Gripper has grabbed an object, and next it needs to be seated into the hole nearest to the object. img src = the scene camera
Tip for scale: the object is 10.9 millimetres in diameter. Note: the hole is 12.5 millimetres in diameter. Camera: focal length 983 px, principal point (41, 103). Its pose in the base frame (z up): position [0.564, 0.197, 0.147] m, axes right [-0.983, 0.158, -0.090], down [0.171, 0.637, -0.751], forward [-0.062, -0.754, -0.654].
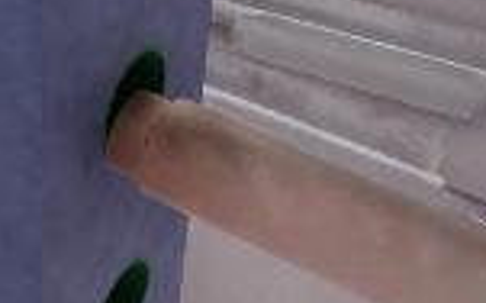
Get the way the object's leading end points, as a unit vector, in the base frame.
[0.71, -0.70, 0.07]
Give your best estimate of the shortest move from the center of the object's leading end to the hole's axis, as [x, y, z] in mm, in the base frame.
[-2.5, -2.6, 0.1]
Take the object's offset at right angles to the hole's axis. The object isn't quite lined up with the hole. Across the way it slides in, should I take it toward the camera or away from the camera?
away
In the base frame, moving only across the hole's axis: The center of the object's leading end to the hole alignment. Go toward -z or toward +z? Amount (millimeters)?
0.1 mm +z
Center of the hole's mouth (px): (136, 105)
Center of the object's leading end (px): (128, 128)
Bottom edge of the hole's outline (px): (115, 158)
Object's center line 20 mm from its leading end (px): (300, 208)
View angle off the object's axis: 69 degrees
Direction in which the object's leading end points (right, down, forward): [-0.81, -0.38, 0.44]
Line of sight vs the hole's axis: 66 degrees
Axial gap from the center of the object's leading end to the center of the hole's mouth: 1.2 mm
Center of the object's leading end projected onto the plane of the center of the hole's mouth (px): (118, 125)
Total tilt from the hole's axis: 4 degrees
